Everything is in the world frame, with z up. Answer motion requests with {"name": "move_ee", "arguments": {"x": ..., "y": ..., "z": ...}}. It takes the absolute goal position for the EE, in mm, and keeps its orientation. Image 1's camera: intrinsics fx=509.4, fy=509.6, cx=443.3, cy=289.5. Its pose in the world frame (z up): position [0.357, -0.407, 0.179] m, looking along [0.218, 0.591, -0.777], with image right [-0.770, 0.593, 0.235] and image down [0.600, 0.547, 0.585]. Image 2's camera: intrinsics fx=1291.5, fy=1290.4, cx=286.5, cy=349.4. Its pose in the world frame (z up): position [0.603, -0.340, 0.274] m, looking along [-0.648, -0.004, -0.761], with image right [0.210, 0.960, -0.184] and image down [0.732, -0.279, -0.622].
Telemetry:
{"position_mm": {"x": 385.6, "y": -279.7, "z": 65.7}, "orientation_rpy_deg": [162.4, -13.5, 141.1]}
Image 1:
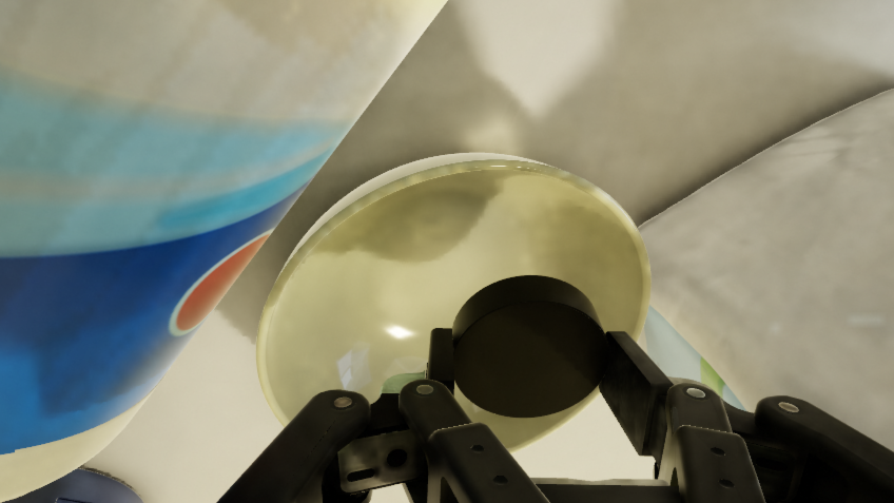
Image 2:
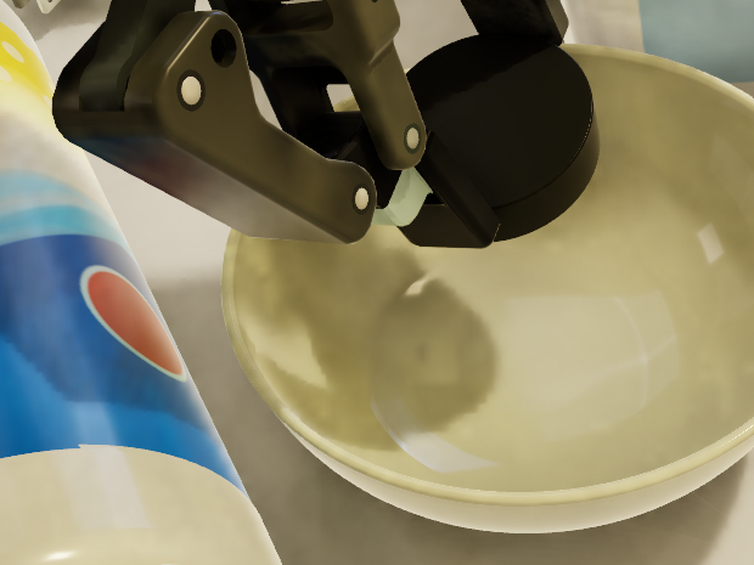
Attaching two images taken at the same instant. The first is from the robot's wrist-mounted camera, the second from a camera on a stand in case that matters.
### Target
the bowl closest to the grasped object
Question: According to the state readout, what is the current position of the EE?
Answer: {"x": 385.6, "y": -279.7, "z": 65.7}

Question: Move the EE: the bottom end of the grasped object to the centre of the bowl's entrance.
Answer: {"name": "move_ee", "arguments": {"x": 406.4, "y": -281.0, "z": 56.9}}
